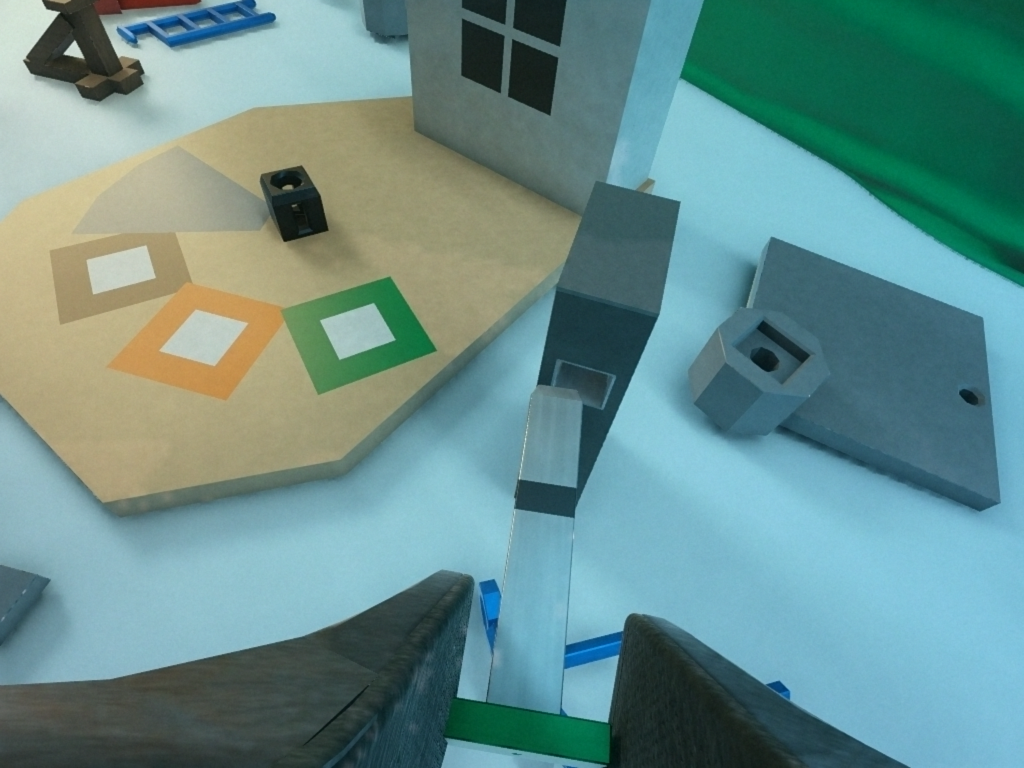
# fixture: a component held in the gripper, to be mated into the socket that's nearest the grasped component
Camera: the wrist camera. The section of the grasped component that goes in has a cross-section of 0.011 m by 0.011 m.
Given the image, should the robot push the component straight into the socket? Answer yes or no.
No. Tilt the component's tail end 9° left, pivoting on its leading end. Move the component 4.8 mm right and 4.9 mm away from the camera. Then slide it straight in.
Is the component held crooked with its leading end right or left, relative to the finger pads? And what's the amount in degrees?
left, 1°
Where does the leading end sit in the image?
(555, 397)
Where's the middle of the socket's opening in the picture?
(580, 385)
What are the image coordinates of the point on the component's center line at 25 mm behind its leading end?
(543, 501)
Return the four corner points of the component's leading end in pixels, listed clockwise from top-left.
(536, 381), (579, 388), (573, 412), (532, 406)
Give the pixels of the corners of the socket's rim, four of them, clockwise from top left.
(559, 360), (613, 376), (601, 408), (551, 393)
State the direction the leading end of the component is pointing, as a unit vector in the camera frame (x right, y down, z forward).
[0.14, -0.78, 0.61]
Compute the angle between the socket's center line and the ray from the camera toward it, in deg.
51°
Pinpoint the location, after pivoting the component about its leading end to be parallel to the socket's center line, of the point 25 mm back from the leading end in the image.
(524, 497)
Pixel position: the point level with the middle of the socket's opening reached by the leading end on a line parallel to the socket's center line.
(565, 366)
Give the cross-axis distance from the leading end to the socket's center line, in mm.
6.8 mm
